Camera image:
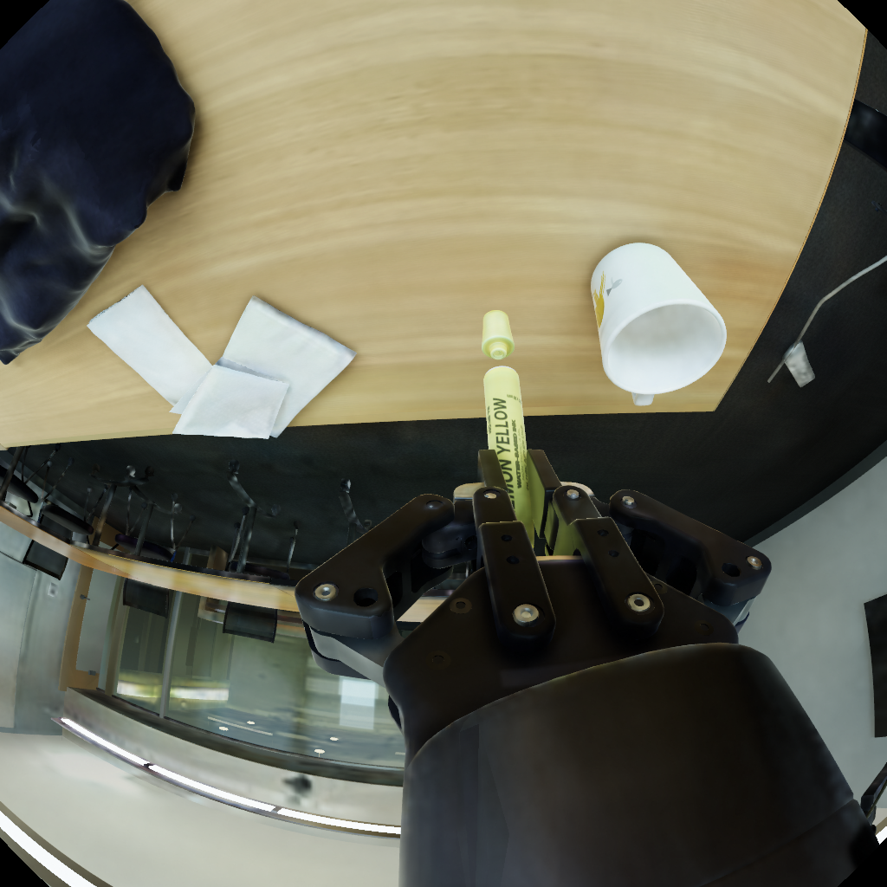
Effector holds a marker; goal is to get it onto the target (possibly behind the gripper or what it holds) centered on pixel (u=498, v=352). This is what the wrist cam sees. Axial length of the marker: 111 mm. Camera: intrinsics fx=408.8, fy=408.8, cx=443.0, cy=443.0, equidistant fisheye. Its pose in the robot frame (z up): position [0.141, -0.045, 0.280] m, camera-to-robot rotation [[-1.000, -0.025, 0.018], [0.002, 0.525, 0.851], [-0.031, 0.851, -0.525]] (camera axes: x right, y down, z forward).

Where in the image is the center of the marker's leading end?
(501, 377)
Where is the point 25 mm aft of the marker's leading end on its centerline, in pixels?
(504, 415)
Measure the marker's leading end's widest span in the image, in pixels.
35 px
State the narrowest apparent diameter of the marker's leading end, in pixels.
23 px
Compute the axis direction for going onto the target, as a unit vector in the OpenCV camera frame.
[0.03, -0.85, 0.52]
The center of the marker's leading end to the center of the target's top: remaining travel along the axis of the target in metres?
0.0206 m
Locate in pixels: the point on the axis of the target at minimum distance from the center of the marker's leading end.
(500, 380)
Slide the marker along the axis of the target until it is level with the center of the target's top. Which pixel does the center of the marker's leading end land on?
(498, 349)
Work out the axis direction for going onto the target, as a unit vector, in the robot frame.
[0.00, 0.00, -1.00]
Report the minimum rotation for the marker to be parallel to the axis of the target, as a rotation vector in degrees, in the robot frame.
[-2, 1, 0]
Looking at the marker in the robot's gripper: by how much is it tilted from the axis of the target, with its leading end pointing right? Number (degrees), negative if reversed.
-1
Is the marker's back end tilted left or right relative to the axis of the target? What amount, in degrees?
right, 1°
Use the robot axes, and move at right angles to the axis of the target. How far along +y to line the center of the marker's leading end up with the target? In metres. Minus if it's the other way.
0.0025
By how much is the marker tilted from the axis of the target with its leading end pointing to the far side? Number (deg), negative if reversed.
1
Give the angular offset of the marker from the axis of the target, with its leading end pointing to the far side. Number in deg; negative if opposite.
1
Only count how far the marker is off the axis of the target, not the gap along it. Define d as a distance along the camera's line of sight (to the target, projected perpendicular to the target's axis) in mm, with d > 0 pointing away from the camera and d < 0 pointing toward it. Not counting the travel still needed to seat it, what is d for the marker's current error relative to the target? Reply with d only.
-2.5
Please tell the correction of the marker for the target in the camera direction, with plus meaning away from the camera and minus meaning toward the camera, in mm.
+2.5 mm
